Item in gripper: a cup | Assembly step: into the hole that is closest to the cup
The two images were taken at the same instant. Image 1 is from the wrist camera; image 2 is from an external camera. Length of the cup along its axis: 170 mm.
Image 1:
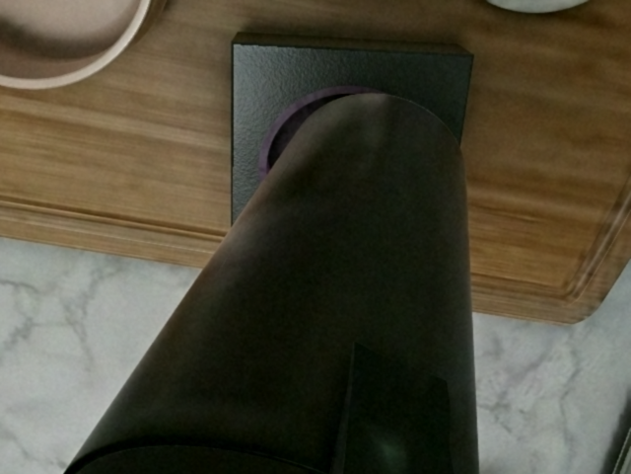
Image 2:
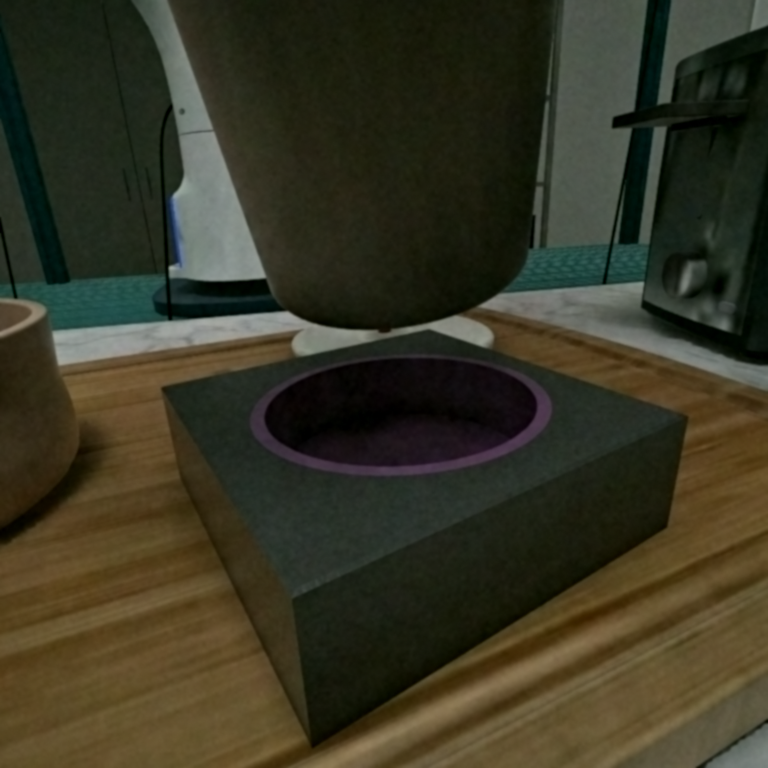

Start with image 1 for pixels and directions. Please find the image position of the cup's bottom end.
(376, 170)
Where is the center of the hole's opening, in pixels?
(347, 170)
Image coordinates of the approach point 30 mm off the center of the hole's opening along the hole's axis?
(351, 193)
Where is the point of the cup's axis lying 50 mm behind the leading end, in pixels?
(355, 240)
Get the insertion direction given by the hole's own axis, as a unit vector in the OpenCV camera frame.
[-0.02, -0.41, 0.91]
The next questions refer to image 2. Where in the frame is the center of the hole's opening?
(400, 399)
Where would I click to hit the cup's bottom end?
(398, 264)
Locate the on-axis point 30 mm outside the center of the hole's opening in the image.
(397, 293)
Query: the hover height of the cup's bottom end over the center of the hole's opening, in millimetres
35.1 mm
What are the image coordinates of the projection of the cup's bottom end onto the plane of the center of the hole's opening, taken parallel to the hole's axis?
(401, 380)
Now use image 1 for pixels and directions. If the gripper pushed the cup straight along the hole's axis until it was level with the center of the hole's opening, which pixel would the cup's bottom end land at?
(367, 145)
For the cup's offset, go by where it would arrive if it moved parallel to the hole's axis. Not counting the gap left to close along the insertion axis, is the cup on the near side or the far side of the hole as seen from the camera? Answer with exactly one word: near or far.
near
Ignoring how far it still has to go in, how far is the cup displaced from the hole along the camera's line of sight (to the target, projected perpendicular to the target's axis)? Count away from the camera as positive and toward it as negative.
-8.9 mm
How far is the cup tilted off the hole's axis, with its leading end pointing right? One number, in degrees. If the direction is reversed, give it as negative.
+17
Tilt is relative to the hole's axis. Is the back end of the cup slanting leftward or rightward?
It slants leftward.
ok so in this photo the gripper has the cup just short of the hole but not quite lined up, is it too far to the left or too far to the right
too far to the right
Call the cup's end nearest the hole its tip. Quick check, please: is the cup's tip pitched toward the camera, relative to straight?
Yes
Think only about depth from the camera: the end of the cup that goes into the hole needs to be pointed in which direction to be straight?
Away from the camera
